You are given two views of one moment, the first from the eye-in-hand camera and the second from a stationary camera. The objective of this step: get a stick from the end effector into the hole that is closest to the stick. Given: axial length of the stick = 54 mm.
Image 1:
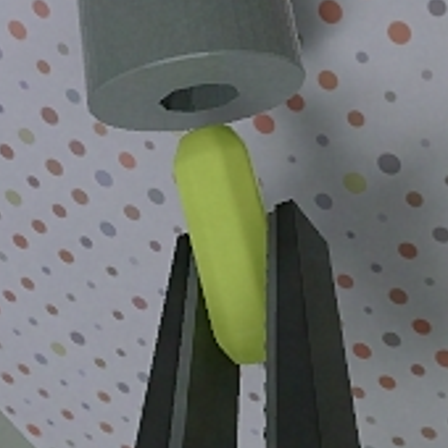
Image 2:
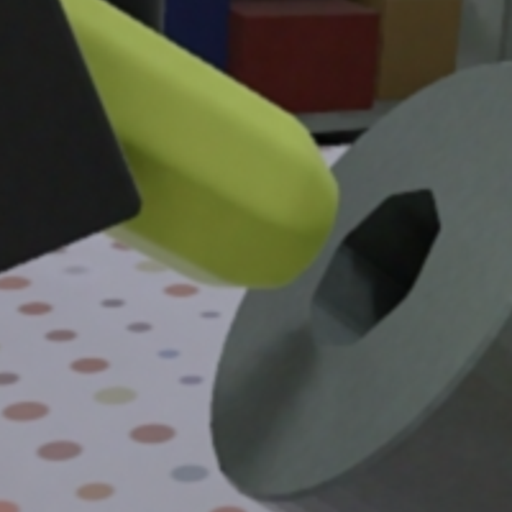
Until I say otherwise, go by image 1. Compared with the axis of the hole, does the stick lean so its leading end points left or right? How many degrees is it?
left, 5.5 degrees

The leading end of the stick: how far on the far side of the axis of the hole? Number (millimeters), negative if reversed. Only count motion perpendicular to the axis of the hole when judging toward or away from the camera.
1.8

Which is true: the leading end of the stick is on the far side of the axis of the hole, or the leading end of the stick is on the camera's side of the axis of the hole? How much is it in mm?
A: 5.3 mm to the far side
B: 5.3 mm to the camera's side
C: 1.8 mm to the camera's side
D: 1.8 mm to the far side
D

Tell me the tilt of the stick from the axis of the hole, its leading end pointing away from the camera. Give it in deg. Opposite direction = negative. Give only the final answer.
-3.3

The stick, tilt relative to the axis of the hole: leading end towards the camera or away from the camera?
towards
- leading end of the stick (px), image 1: (204,131)
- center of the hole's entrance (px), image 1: (199,98)
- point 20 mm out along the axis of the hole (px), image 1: (212,177)
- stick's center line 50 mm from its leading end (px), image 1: (260,341)
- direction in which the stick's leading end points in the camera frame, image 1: [-0.27, -0.93, 0.24]
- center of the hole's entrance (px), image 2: (372,266)
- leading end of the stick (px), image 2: (304,233)
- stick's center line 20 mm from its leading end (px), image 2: (140,140)
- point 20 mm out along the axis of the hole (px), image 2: (225,157)
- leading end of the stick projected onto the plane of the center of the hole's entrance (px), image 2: (360,274)
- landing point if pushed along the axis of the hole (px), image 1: (199,101)
